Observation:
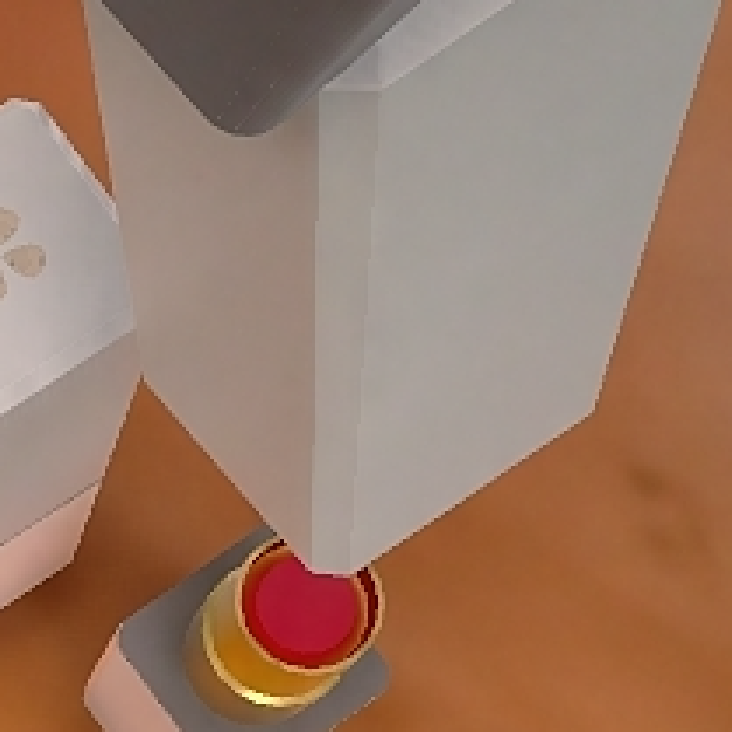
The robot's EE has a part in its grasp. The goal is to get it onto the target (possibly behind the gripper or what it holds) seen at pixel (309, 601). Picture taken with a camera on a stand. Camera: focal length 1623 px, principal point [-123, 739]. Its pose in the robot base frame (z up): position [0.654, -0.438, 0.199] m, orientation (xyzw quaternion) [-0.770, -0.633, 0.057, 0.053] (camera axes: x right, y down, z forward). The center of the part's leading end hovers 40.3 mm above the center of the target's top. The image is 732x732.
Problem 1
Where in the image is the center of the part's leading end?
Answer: [361, 378]
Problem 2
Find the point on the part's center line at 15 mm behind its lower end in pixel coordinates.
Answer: [371, 233]
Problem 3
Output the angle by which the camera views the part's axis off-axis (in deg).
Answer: 32
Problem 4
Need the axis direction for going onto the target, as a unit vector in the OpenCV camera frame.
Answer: [0.02, 0.15, 0.99]
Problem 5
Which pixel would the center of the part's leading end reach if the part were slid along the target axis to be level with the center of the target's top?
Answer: [236, 548]
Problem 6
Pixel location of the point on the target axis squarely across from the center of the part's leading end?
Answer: [462, 451]
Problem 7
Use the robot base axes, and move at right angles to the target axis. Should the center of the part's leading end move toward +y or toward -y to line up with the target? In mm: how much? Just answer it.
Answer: 5 mm +y
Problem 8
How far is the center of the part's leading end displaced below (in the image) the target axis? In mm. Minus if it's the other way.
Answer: -5
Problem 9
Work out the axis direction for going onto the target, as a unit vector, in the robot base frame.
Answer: [0.00, 0.00, -1.00]
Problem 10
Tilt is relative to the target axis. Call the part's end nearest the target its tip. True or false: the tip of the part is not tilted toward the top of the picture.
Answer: True
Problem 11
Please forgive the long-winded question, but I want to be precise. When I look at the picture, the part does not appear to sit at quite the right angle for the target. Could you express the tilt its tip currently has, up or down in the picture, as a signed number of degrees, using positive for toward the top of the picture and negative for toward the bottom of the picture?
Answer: -11°
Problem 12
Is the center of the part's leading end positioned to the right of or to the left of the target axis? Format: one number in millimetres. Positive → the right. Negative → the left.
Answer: -6
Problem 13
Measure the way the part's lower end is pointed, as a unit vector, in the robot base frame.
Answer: [0.24, 0.18, -0.96]
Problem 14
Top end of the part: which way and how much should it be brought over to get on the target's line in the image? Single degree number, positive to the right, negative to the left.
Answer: 13°
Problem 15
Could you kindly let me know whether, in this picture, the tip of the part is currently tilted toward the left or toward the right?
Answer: The tip is tilted toward the right.
